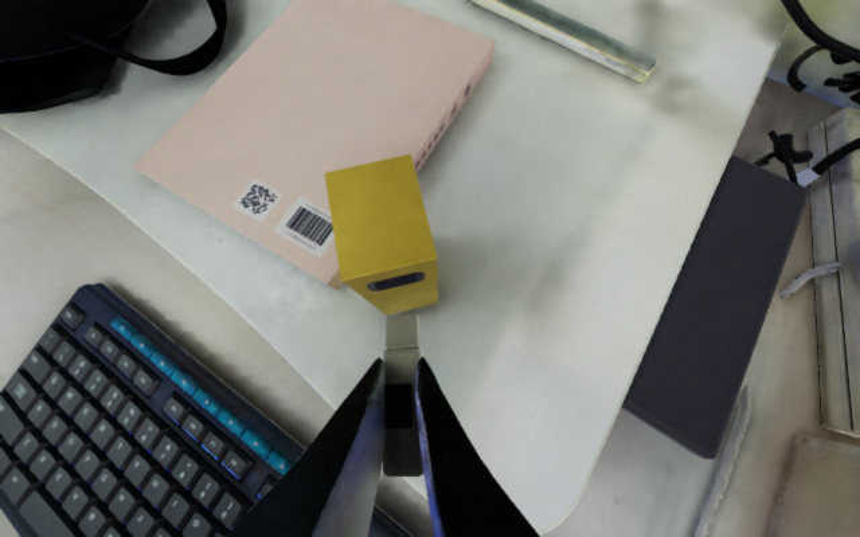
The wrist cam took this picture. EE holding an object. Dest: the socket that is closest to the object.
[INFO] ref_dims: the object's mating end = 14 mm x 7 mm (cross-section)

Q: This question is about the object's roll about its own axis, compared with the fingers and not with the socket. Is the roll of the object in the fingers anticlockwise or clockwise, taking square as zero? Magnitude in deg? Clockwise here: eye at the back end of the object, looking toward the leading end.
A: Anticlockwise, 8°
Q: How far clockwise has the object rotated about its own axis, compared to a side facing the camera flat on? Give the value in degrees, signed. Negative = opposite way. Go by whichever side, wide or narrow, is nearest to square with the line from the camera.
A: -14
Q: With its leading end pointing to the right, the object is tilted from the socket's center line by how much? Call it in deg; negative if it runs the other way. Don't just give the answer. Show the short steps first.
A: Leading end at (402, 315)
50 mm back along its center line: (404, 467)
If it were straight, that would be at (433, 461)
The difference has a component of 29.0 px to the left
At about 3.07 px/mm, that's 29.0 / 3.07 = 9.4 mm
Its back end leans asin(9.4 / 50) = 11° that way, so its leading end points to the right
So: 11
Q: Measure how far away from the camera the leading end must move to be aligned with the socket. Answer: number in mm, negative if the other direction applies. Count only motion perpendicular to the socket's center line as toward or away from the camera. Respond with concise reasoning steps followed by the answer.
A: Leading end at (402, 315), socket at (397, 282)
Gap along the axis ≈ 12.1 mm
Pushed straight in, it lands at (396, 285)
Its miss has a component of 3.4 px further from the camera
Scale that way ≈ 0.67 px/mm
Offset = 3.4 / 0.67 = 5.1 mm
So: -5.1
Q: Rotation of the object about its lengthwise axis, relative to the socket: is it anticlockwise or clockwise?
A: Anticlockwise
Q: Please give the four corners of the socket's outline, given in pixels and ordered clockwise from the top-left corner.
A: (367, 284), (421, 271), (423, 280), (374, 291)
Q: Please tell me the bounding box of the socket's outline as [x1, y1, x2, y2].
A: [367, 271, 423, 291]
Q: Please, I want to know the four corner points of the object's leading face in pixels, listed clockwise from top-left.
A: (385, 315), (416, 313), (419, 315), (389, 317)
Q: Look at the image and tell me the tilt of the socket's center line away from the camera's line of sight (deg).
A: 75°
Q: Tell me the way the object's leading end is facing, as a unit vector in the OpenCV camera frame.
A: [-0.04, -0.94, 0.33]
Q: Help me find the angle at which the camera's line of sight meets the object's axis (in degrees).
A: 80°
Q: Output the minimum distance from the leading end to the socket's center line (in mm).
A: 5.1 mm
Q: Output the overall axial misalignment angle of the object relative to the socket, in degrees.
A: 11°
